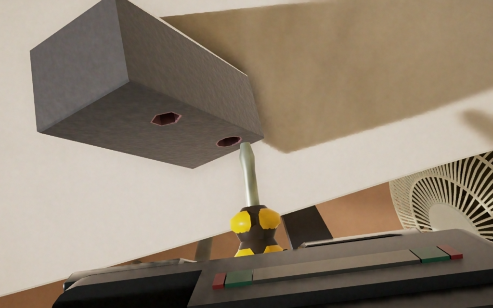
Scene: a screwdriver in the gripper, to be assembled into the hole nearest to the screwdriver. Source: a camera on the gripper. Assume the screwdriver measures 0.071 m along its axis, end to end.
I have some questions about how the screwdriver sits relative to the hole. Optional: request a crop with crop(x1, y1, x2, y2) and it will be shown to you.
crop(170, 80, 330, 240)
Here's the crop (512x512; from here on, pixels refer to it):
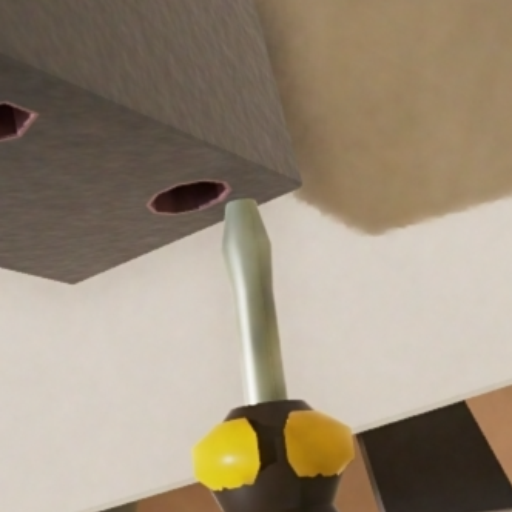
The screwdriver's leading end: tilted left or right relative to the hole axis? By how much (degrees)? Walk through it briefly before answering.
Leading end at [240, 202]
30 mm back along its center line: [278, 481]
If it were straight, that would be at [308, 472]
The difference has a component of 31.0 px left
At about 9.77 px/mm, that's 31.0 / 9.77 = 3.2 mm
Its tail end leans asin(3.2 / 30) = 6° that way, so its leading end points right
So: Right, 6°
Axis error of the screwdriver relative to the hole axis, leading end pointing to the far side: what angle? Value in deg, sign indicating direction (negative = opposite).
-6
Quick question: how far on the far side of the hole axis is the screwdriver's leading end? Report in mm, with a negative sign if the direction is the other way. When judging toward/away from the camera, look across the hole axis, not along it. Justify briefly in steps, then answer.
Leading end at [240, 202], hole at [189, 197]
Gap along the axis ≈ 3.8 mm
Pushed straight in, it lands at [232, 170]
Its miss has a component of 15.8 px to the near side
Scale that way ≈ 3.22 px/mm
Offset = 15.8 / 3.22 = 4.9 mm
So: -4.9
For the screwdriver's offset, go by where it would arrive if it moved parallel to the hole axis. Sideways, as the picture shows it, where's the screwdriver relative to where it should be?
Too far right
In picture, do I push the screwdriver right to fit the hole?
No
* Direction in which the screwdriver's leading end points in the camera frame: [-0.13, -0.97, 0.22]
